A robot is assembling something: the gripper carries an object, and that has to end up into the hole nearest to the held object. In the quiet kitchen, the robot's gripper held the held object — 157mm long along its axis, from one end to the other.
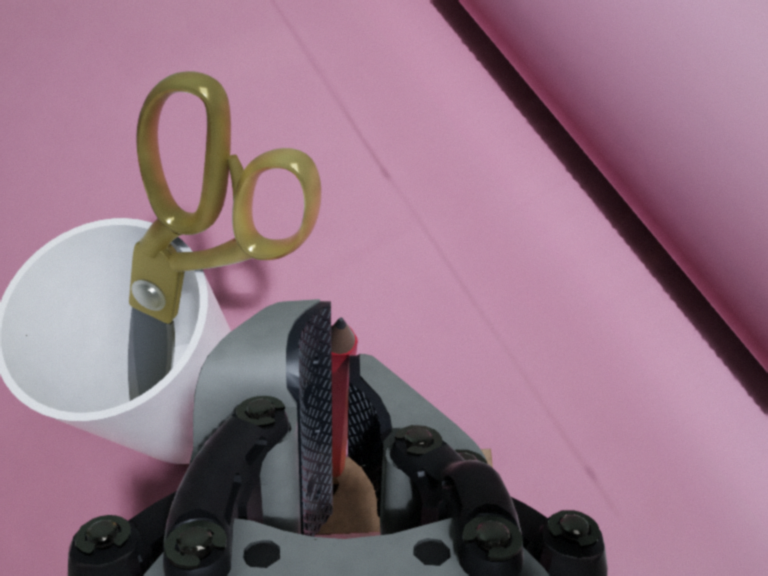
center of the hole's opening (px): (323,484)
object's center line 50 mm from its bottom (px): (335,436)
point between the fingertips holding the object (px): (340,369)
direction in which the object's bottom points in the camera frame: [-0.07, 0.42, 0.91]
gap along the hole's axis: 3 mm
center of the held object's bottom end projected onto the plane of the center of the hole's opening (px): (335,468)
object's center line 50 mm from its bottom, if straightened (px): (310,435)
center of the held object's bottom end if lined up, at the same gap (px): (322,483)
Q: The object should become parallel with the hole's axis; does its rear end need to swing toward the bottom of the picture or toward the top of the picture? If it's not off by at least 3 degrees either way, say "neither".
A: neither
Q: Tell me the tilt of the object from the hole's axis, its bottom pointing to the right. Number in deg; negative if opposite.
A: -10
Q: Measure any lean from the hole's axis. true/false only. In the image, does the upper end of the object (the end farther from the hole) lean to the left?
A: false
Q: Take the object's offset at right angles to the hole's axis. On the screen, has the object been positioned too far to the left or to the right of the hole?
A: It has been positioned too far to the right.
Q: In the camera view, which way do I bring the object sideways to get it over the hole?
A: To the left
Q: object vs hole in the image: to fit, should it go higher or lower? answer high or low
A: low
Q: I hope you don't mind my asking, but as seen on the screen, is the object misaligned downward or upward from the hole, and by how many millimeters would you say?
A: Upward, 6 mm
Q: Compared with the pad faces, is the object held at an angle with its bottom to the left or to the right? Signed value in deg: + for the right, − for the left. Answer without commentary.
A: -1
